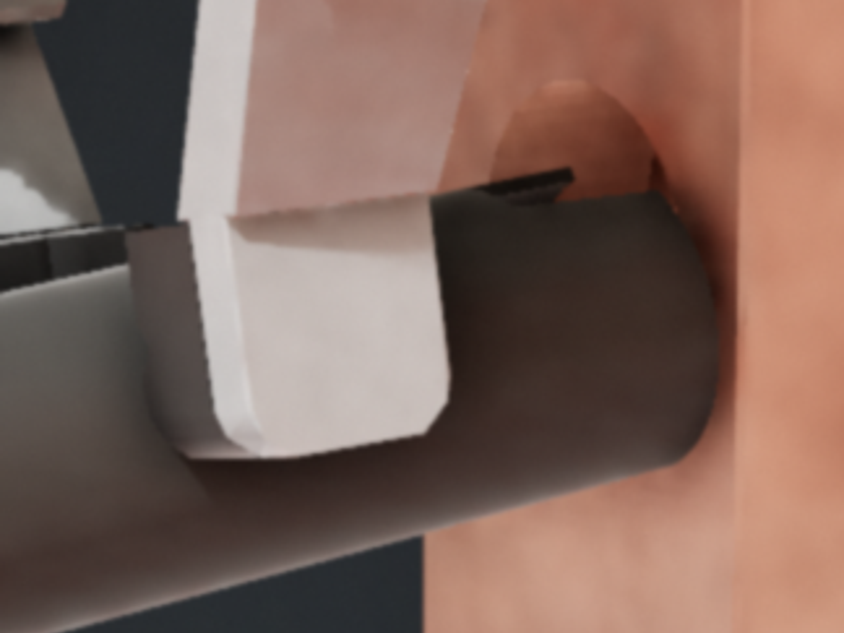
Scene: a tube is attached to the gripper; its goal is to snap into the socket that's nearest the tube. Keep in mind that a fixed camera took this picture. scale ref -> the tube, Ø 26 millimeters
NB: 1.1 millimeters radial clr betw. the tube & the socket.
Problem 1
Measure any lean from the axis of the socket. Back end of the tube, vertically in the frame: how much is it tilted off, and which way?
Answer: 5°, down
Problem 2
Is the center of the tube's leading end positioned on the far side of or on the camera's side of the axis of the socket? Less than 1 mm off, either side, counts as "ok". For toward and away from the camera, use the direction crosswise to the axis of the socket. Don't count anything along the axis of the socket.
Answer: camera's side
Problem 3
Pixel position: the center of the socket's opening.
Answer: [582, 249]
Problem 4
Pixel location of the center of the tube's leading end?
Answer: [621, 315]
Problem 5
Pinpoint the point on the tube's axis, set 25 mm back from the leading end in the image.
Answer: [369, 378]
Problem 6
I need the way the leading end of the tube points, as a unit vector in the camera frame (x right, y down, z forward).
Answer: [0.77, -0.20, 0.60]
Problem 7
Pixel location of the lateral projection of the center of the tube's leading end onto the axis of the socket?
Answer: [570, 251]
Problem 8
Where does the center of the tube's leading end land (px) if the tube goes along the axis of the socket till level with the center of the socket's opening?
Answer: [633, 313]
